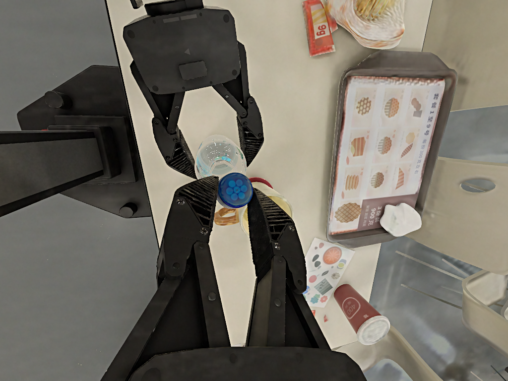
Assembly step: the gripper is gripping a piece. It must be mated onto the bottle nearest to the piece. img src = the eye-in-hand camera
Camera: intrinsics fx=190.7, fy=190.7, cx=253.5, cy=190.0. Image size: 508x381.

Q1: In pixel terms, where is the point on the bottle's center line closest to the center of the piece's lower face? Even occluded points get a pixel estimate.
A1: x=224, y=179
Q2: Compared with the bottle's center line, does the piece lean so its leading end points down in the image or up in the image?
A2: down
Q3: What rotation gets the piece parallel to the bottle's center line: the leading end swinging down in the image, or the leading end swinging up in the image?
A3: up
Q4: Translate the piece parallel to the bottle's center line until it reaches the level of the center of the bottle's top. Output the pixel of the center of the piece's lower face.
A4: x=229, y=185
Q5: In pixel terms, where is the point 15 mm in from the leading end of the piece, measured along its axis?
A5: x=236, y=190
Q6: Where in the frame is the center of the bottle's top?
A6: x=222, y=175
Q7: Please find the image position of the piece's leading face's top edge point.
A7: x=229, y=175
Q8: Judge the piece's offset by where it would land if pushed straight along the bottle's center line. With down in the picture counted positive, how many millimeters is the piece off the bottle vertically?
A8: 11.5 mm
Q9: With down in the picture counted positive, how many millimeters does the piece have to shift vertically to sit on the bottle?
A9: -11.5 mm
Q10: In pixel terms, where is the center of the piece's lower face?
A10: x=231, y=191
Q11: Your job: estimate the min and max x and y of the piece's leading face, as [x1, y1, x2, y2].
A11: [214, 175, 247, 208]
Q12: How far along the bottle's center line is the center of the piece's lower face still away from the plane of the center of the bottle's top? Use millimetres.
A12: Hard to tell when looking along the axis: roughly 12 to 32 mm. A side view would help.
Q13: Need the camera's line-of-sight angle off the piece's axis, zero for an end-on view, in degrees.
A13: 16°
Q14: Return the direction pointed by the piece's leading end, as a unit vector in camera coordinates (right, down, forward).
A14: [-0.36, 0.11, 0.93]
